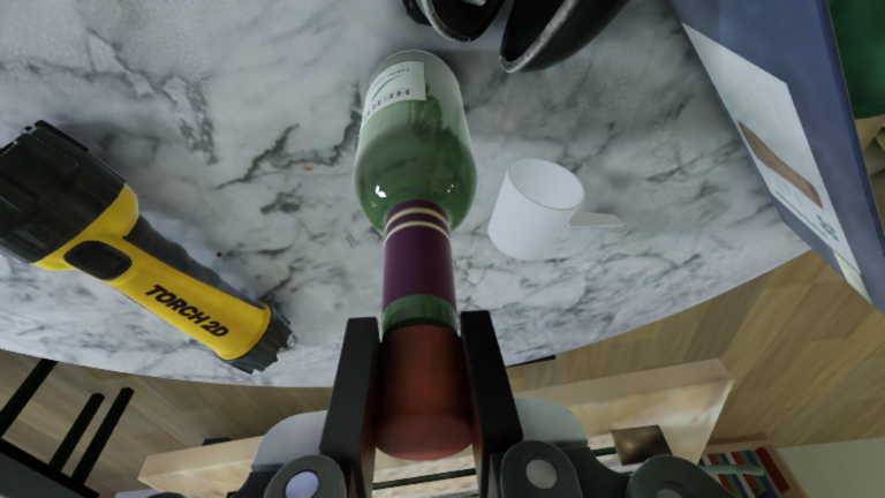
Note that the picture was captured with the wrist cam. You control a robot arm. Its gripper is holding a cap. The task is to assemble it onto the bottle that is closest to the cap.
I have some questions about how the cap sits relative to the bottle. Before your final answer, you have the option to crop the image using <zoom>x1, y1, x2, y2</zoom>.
<zoom>330, 280, 520, 470</zoom>
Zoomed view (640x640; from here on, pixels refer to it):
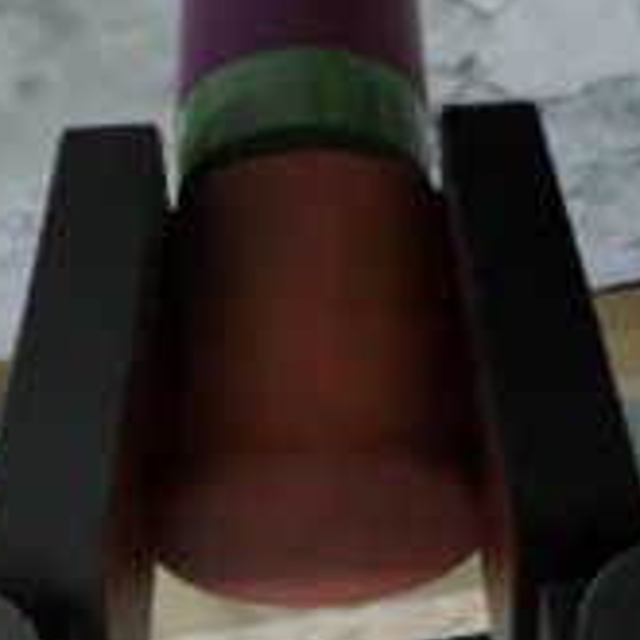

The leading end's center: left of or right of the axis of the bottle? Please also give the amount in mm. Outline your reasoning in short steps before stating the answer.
Leading end at x=311, y=251, bottle at x=305, y=206
Gap along the axis ≈ 4.3 mm
Pushed straight on, it lands at x=310, y=204
Its miss has a component of 4.6 px right
Scale that way ≈ 12.65 px/mm
Offset = 4.6 / 12.65 = 0.4 mm
So: 0.4 mm right

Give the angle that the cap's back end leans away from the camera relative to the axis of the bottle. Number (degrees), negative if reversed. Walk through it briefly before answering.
If it were straight, the cap would be seen about 57° from end-on
It's seen about 54° from end-on
Its back end leans 57 - 54 = 3° towards the camera, so its leading end points away from the camera
So: -3

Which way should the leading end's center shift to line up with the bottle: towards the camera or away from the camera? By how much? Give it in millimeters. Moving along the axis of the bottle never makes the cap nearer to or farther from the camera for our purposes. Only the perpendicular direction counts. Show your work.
Leading end at x=311, y=251, bottle at x=305, y=206
Gap along the axis ≈ 4.3 mm
Pushed straight on, it lands at x=310, y=204
Its miss has a component of 1.2 px towards the camera
Scale that way ≈ 7.38 px/mm
Offset = 1.2 / 7.38 = 0.2 mm
So: 0.2 mm away

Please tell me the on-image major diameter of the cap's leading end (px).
312

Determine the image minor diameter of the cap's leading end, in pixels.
190

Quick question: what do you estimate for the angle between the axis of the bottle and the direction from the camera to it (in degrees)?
55

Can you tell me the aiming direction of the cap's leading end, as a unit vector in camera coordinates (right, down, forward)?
[-0.07, -0.63, 0.77]
